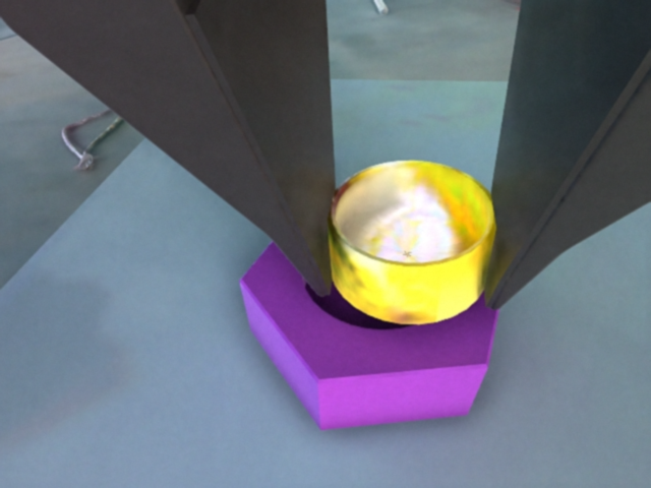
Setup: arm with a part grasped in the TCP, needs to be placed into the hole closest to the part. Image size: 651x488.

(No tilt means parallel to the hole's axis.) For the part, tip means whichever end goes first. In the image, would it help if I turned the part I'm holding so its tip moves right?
No
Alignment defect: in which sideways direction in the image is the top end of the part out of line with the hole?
Left
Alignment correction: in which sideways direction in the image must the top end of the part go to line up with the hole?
Right
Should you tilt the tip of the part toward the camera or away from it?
toward
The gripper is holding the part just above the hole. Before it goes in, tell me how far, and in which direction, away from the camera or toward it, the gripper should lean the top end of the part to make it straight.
4 degrees, away from the camera
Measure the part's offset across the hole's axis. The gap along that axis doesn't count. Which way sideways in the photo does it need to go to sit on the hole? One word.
left
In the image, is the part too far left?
No
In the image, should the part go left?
Yes
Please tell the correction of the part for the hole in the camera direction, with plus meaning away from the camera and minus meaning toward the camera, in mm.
+2 mm
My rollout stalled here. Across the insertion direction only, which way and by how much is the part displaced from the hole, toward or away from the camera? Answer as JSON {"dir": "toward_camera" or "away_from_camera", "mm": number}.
{"dir": "toward_camera", "mm": 2}
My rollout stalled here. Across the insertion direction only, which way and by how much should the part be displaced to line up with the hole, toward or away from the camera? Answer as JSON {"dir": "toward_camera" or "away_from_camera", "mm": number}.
{"dir": "away_from_camera", "mm": 2}
